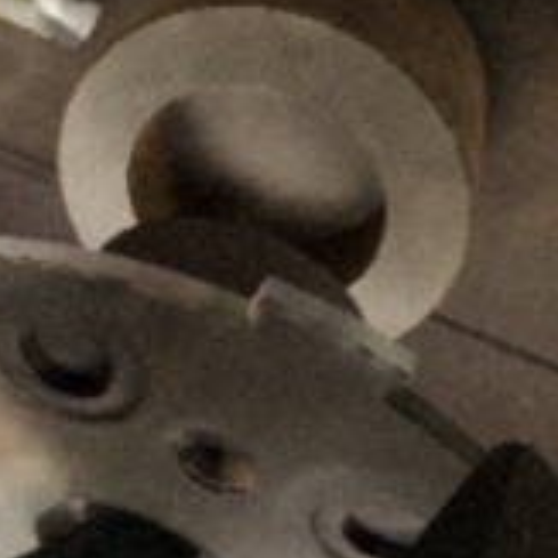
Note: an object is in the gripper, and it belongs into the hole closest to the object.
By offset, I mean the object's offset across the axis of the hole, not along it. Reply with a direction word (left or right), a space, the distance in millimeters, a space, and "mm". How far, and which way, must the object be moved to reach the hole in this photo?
left 4.0 mm

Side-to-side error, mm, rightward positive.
4.0 mm

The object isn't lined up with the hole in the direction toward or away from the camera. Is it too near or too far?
Too near

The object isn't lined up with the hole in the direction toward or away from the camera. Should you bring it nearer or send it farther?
Farther

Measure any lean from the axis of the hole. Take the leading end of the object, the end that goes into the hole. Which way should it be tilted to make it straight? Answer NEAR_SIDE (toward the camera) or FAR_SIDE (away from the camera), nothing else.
FAR_SIDE

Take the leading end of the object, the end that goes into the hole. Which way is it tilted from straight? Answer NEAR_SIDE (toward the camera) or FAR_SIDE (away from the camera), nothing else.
NEAR_SIDE

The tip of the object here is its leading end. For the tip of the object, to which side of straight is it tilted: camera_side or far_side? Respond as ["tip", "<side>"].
["tip", "camera_side"]
